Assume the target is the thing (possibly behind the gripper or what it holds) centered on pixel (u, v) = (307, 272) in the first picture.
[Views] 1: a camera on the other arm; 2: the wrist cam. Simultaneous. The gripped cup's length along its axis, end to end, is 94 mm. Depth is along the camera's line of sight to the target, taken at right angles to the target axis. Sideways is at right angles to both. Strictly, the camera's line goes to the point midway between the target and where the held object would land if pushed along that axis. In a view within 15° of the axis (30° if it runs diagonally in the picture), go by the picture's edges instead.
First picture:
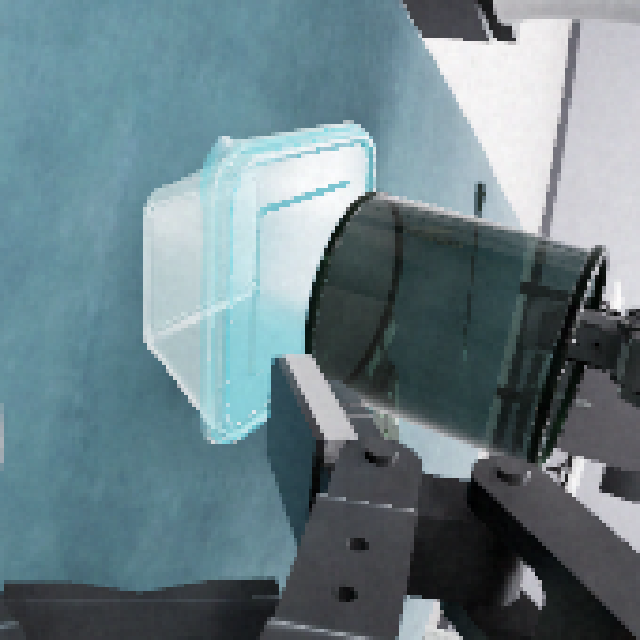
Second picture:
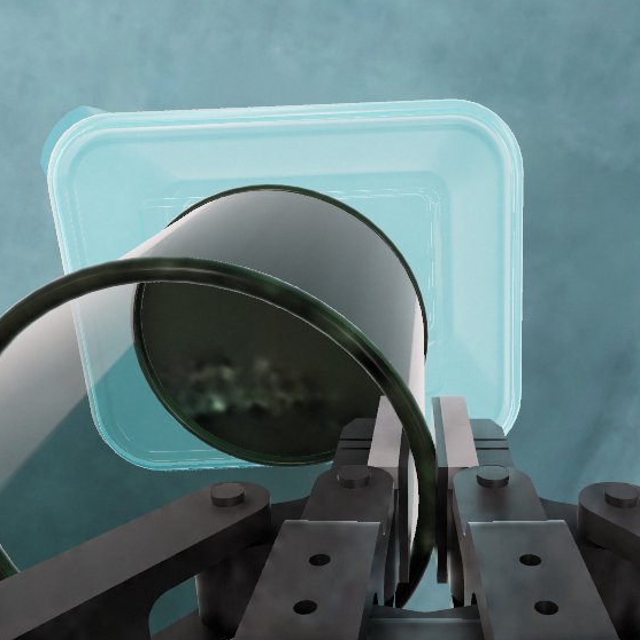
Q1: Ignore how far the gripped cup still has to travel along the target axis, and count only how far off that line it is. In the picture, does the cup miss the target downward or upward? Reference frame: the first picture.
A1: It misses downward in the picture.

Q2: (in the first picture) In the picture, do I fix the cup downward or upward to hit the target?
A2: Fix it upward in the picture.

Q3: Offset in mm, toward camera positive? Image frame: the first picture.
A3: 1 mm

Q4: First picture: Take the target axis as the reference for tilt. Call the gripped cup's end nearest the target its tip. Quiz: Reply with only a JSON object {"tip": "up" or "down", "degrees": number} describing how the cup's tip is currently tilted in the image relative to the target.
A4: {"tip": "up", "degrees": 4}

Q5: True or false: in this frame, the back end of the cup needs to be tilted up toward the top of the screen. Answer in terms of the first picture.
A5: True

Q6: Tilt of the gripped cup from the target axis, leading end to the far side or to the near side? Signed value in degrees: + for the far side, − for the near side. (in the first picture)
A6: 1

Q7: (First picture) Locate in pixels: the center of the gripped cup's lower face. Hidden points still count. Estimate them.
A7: x=353, y=292

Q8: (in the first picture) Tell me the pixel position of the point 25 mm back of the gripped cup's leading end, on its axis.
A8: x=409, y=309

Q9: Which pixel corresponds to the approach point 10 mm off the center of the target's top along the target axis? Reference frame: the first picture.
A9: x=329, y=276

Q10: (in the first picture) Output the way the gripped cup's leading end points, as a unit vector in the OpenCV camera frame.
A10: [-0.78, -0.33, 0.53]

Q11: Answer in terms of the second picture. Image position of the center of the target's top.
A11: x=296, y=303

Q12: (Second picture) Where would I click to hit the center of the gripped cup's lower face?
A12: x=281, y=333

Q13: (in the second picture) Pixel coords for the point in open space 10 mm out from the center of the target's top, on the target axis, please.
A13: x=293, y=310

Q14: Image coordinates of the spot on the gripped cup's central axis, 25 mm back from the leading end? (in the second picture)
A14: x=264, y=364

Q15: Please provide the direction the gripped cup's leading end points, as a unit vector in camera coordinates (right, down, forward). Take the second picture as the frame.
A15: [0.02, -0.40, 0.92]

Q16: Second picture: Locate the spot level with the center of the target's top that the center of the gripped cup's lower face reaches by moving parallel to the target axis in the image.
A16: x=290, y=315

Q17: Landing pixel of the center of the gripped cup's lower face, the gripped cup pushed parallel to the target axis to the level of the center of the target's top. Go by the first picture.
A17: x=305, y=282

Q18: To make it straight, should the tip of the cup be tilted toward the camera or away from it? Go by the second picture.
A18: The tip should be tilted 4° away from the camera.

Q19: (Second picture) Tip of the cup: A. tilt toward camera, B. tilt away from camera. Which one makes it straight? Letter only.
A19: B
